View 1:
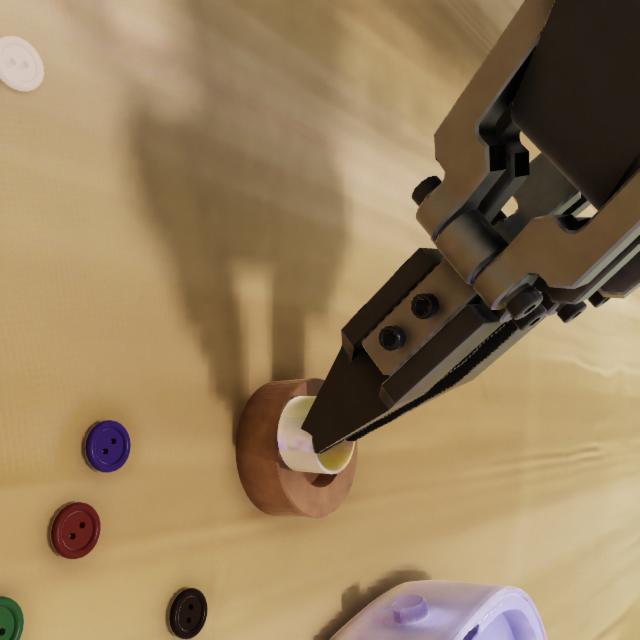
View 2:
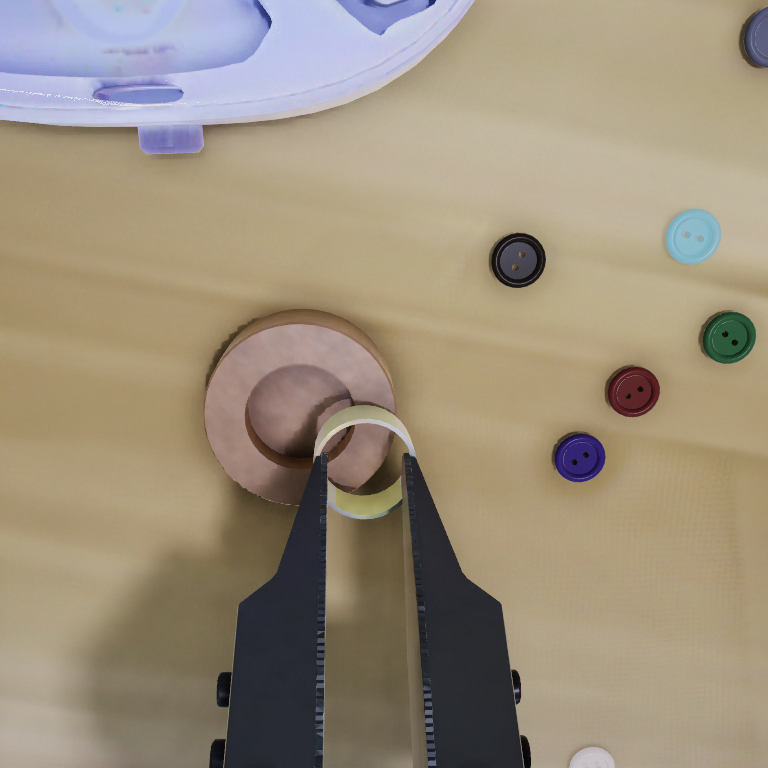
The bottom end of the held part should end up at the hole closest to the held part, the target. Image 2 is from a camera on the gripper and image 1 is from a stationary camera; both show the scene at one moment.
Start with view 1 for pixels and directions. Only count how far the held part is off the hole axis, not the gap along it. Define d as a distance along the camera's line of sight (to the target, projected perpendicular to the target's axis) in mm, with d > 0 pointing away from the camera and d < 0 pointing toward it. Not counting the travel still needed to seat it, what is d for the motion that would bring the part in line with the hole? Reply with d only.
14

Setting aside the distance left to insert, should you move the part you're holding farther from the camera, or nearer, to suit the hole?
Farther

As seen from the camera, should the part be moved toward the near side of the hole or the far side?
far

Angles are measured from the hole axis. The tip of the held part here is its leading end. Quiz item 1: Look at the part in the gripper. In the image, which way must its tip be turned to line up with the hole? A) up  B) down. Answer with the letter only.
B

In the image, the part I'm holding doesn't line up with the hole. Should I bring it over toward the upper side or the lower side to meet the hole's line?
lower

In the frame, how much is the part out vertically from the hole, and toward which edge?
4 mm, toward the top edge
